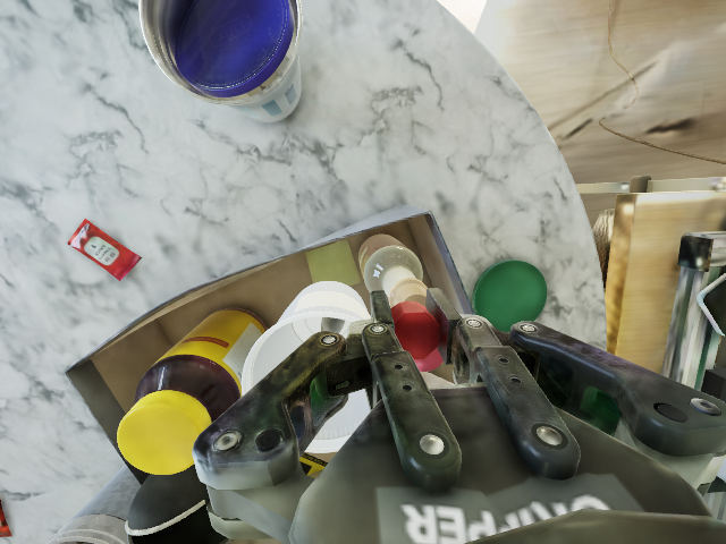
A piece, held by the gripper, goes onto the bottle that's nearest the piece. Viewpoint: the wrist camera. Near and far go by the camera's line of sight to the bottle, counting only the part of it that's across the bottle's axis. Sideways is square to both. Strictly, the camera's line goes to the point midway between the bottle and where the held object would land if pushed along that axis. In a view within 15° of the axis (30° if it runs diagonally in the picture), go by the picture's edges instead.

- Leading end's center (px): [408, 324]
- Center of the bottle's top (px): [416, 308]
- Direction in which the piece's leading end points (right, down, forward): [-0.06, -0.23, 0.97]
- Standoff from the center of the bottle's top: 29 mm
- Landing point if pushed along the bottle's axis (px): [398, 305]
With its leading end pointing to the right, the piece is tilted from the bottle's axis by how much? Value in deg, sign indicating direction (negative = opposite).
+0.7
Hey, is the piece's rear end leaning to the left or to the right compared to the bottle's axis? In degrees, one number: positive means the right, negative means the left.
-0.7
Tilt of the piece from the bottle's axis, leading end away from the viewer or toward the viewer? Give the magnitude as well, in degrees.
0.5° toward
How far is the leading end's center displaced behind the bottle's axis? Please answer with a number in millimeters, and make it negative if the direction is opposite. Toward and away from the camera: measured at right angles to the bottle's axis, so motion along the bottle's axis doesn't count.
-8
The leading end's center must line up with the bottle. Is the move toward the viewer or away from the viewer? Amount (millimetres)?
8 mm away
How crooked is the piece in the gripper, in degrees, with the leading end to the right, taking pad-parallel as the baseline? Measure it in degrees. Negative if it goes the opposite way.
0.0
